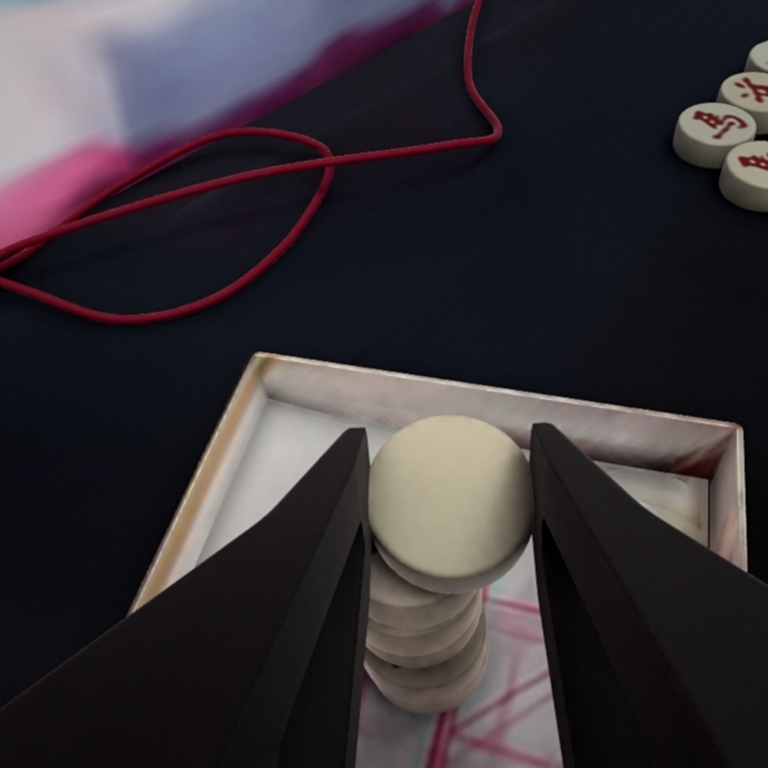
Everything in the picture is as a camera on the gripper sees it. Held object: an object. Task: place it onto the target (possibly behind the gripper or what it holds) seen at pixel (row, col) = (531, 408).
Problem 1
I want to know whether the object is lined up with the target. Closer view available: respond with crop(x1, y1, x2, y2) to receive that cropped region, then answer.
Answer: crop(210, 280, 680, 750)
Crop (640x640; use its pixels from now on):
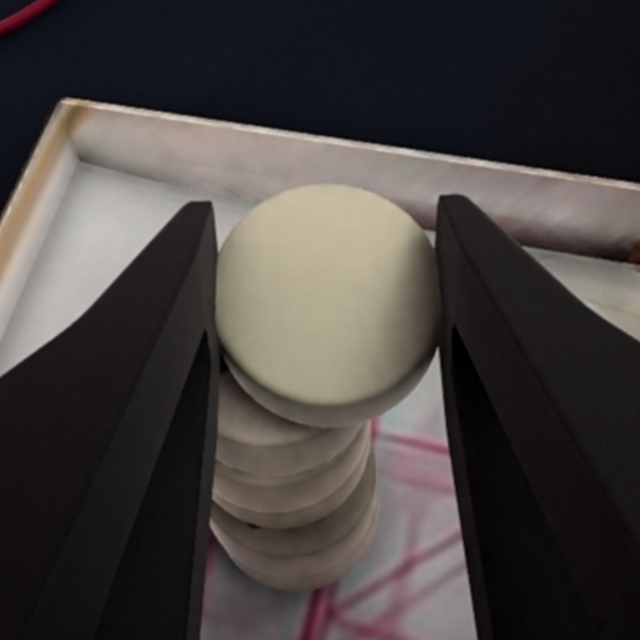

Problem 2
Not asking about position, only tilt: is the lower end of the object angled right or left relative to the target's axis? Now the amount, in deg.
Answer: Right, 1°

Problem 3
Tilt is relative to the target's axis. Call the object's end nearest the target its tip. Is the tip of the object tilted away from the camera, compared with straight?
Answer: Yes

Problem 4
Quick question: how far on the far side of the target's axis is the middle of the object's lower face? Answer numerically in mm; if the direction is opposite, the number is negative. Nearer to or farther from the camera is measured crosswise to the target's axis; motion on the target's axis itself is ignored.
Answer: -0.4
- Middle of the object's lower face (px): [327, 318]
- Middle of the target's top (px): [269, 343]
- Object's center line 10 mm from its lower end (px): [326, 288]
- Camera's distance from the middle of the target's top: 13.3 cm
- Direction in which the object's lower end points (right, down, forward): [0.08, 0.48, 0.87]
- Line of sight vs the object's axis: 19°
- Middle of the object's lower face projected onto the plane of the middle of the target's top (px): [327, 342]
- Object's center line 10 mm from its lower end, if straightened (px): [326, 275]
